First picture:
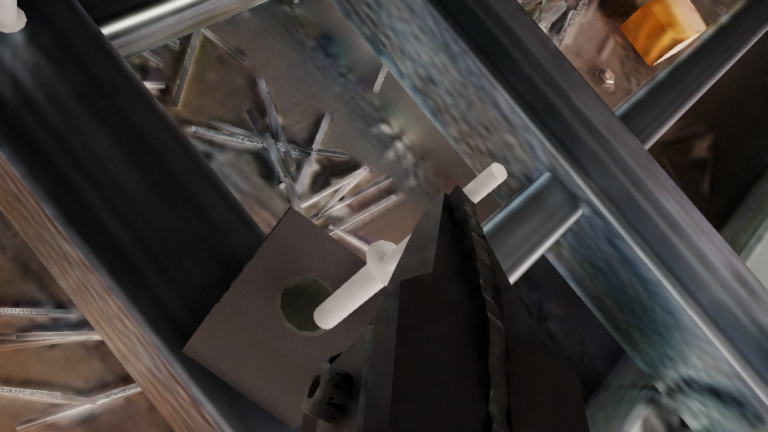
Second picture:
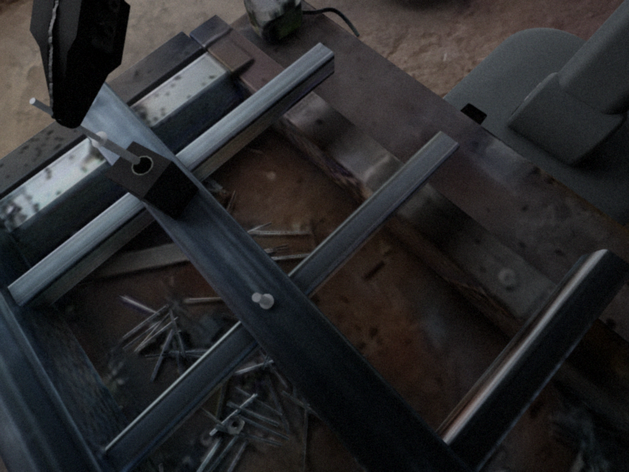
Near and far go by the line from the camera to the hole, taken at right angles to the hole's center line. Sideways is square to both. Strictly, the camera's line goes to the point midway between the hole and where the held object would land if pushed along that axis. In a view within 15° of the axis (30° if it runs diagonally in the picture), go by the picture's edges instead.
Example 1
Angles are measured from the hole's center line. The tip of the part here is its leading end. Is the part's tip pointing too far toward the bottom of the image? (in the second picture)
No
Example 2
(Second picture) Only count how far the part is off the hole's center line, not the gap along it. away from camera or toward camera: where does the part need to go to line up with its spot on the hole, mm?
toward camera, 4.2 mm
